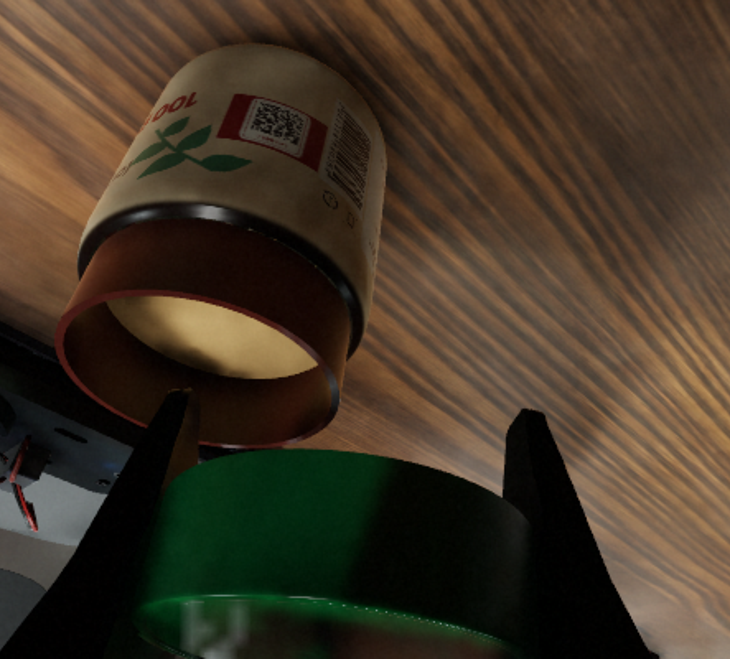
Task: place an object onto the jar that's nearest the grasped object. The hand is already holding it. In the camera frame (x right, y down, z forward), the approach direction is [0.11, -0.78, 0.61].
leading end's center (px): (347, 534)
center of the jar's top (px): (200, 383)
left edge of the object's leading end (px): (164, 501)
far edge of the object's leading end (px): (318, 584)
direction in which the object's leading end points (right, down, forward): [0.10, -0.78, 0.62]
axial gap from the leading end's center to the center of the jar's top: 27.2 mm
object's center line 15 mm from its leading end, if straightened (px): (336, 621)
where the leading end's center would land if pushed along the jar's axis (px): (363, 408)

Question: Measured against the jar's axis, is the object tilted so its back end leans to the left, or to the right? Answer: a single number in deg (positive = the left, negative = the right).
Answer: 0

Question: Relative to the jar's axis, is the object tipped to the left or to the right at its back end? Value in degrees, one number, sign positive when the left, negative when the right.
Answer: 0
